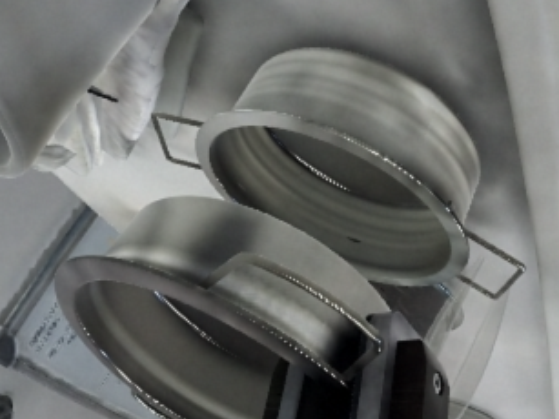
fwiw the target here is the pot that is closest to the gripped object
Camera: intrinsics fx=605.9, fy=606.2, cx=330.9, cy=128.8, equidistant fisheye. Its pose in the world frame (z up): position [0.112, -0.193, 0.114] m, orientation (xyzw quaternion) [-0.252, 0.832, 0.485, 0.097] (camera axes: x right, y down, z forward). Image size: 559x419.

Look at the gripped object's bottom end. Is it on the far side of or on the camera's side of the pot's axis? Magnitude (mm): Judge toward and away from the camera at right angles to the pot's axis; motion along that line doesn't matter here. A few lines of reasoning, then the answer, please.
Leading end at (261, 302), pot at (324, 213)
Gap along the axis ≈ 40.0 mm
Pushed straight in, it lands at (320, 189)
Its miss has a component of 19.4 px towards the camera
Scale that way ≈ 1.29 px/mm
Offset = 19.4 / 1.29 = 15.0 mm
Answer: 15.0 mm to the camera's side
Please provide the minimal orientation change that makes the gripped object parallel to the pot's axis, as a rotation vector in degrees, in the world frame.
[-14, -4, 0]
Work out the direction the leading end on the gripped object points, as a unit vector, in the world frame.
[-0.07, 0.24, -0.97]
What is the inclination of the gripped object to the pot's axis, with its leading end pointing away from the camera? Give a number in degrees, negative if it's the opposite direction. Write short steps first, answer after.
If it were straight, the gripped object would be seen about 77° from end-on
It's seen about 62° from end-on
Its back end leans 77 - 62 = 15° towards the camera, so its leading end points away from the camera
Answer: 15
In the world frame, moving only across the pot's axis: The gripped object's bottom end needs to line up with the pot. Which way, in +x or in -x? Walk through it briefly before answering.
Move right ≈ 4.7 mm, along [-0.99, -0.14, 0.00]
Move away from the camera ≈ 15.0 mm, along [-0.14, 0.99, 0.00]
x: 4.7 × -0.99 + 15.0 × -0.14 = -6.8 mm
Answer: -x
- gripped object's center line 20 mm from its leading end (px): (228, 359)
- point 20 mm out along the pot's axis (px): (298, 265)
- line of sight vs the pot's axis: 67°
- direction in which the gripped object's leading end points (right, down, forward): [0.37, -0.60, 0.71]
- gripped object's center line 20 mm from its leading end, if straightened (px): (228, 364)
